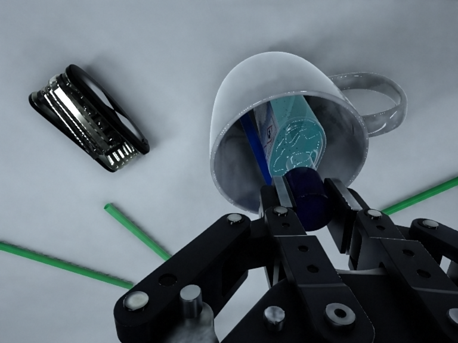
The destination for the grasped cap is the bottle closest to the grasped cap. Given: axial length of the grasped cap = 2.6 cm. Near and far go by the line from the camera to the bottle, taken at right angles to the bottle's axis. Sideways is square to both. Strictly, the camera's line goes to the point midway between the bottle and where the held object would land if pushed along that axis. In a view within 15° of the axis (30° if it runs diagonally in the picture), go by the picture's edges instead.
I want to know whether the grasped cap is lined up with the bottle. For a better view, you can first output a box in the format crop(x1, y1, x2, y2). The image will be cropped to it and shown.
crop(230, 140, 370, 280)
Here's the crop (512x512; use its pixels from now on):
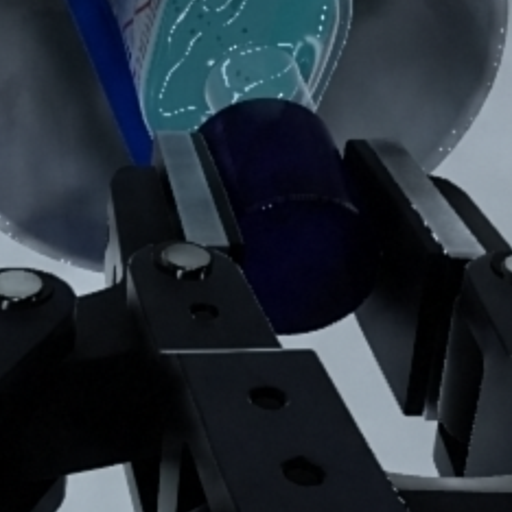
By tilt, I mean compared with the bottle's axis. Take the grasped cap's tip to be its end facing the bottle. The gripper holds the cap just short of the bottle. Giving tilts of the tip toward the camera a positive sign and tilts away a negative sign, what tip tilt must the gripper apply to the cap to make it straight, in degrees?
+9°
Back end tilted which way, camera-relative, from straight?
Toward the camera.
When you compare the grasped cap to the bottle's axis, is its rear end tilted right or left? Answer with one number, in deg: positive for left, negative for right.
1
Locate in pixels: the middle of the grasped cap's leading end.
[258, 160]
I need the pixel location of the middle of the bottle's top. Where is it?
[253, 84]
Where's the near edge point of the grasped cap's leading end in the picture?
[236, 101]
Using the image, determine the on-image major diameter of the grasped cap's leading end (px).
153 px
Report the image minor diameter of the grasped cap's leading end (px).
122 px
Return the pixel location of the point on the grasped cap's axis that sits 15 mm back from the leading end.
[277, 219]
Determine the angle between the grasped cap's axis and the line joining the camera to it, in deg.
35°
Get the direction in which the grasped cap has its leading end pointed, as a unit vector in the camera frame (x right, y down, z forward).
[0.03, -0.51, 0.86]
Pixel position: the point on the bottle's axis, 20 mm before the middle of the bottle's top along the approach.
[285, 166]
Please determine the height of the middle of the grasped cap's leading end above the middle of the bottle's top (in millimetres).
17 mm
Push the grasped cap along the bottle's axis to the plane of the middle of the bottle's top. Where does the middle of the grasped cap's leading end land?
[233, 90]
